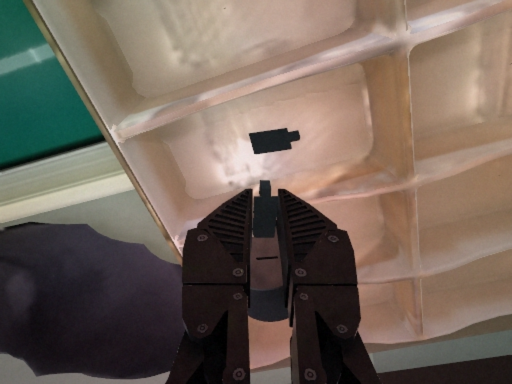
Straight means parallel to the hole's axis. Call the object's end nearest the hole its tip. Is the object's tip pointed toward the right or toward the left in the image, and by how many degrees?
Toward the left, 10°
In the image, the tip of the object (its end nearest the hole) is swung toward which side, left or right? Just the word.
left
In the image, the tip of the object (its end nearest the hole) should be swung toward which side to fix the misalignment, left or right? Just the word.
right
